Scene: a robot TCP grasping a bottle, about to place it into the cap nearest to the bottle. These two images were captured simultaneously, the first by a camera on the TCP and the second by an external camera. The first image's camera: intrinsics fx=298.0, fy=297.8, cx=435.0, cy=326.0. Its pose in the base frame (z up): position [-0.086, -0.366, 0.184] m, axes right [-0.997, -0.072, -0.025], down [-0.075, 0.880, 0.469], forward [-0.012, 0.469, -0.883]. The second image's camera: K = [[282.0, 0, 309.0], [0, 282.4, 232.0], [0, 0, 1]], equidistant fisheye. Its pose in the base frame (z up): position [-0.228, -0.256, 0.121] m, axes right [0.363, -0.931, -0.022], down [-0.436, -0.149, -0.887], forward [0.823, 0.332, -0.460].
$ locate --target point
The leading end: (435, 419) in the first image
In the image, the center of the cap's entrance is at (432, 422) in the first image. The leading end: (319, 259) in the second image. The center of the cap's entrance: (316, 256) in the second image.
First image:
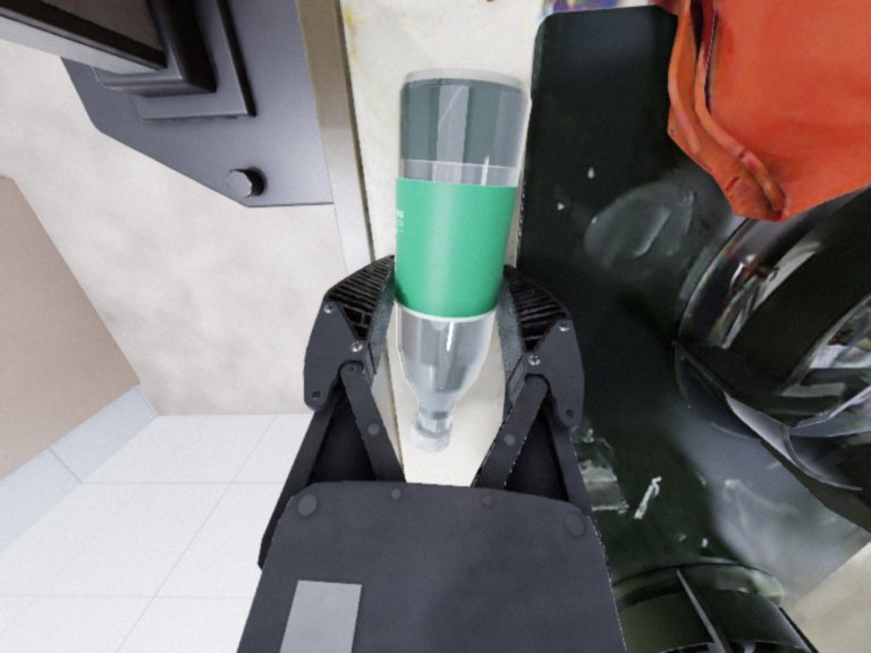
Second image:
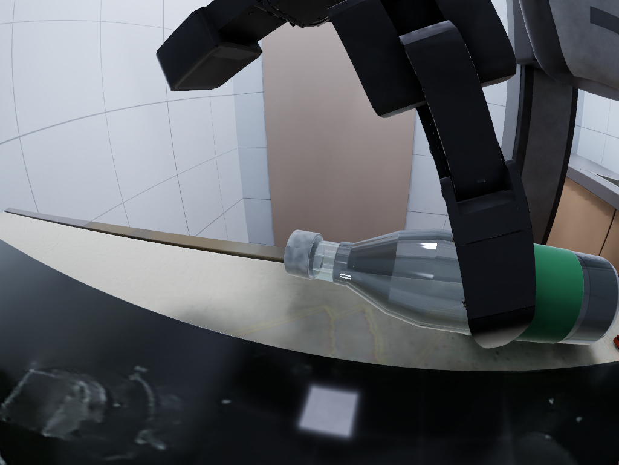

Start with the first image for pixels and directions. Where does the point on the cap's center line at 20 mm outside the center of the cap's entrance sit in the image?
(434, 401)

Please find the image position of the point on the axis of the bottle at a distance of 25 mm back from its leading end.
(437, 392)

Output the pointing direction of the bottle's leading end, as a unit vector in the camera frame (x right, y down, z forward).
[-0.07, 0.88, 0.47]

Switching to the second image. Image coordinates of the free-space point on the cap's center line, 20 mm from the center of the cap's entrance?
(347, 262)

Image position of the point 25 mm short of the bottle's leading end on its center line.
(359, 266)

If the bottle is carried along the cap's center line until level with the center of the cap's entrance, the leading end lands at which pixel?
(314, 258)

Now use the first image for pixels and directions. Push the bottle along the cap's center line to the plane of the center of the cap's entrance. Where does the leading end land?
(434, 422)

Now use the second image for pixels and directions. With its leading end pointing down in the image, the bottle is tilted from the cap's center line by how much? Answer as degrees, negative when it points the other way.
0.3

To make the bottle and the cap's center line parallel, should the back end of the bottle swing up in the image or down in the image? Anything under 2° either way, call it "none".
none

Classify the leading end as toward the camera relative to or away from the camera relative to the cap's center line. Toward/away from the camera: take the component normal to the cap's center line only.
toward

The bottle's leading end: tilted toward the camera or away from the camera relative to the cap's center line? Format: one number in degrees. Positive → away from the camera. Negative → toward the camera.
-0.3

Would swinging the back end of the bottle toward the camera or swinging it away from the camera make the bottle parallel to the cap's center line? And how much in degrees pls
0.3° toward

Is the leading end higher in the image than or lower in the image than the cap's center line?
lower

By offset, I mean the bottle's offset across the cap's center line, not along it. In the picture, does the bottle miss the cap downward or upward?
It misses downward in the picture.
